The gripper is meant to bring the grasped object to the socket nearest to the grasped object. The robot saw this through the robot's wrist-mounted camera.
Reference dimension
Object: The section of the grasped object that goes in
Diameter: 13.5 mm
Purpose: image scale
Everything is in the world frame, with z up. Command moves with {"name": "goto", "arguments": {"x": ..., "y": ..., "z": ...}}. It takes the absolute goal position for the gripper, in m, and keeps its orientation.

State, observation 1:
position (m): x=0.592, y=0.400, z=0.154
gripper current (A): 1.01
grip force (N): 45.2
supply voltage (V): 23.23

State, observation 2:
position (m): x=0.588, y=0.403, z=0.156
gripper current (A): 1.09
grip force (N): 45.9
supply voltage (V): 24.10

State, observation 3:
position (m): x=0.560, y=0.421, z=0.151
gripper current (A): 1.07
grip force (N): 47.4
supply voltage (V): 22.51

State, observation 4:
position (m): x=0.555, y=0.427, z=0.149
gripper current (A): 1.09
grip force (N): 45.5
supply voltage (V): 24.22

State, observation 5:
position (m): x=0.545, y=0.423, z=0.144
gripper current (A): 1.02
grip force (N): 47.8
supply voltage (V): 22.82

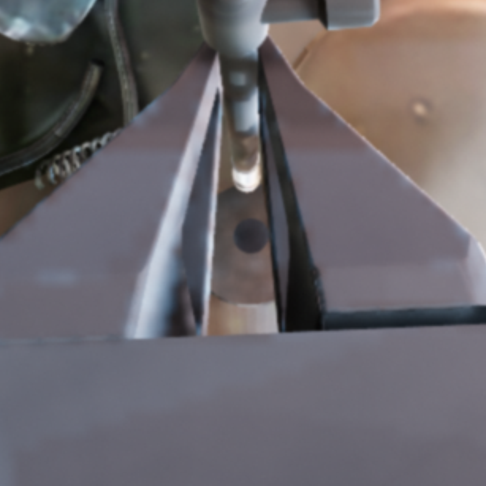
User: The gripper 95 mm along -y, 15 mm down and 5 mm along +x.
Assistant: {"name": "goto", "arguments": {"x": 0.550, "y": 0.328, "z": 0.129}}
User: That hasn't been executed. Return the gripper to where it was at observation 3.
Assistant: {"name": "goto", "arguments": {"x": 0.560, "y": 0.421, "z": 0.151}}
